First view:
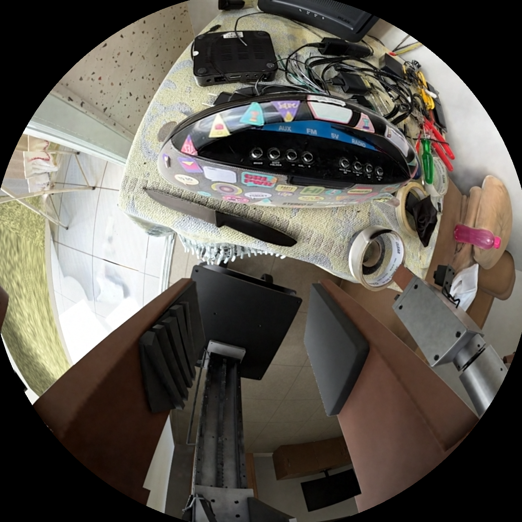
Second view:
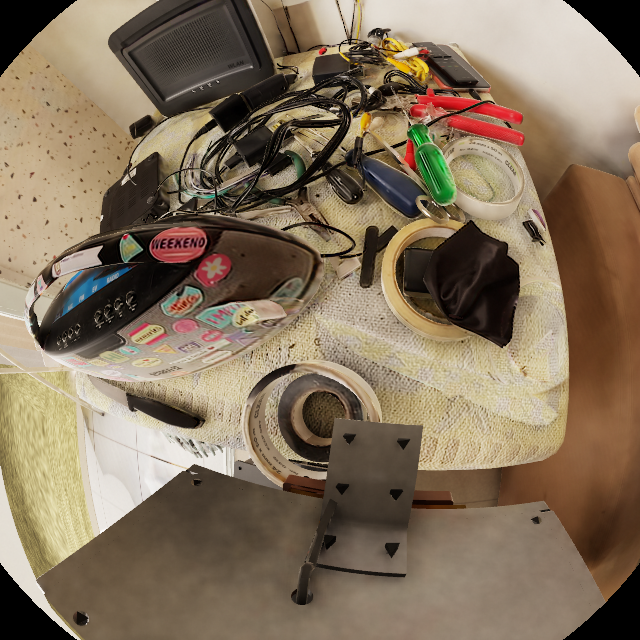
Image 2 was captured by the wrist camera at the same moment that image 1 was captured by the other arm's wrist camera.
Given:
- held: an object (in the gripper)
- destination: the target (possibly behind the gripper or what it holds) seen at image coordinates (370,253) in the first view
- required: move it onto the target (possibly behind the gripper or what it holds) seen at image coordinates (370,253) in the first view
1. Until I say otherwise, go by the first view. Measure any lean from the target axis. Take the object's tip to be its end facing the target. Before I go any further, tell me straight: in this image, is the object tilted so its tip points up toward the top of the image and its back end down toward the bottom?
Yes
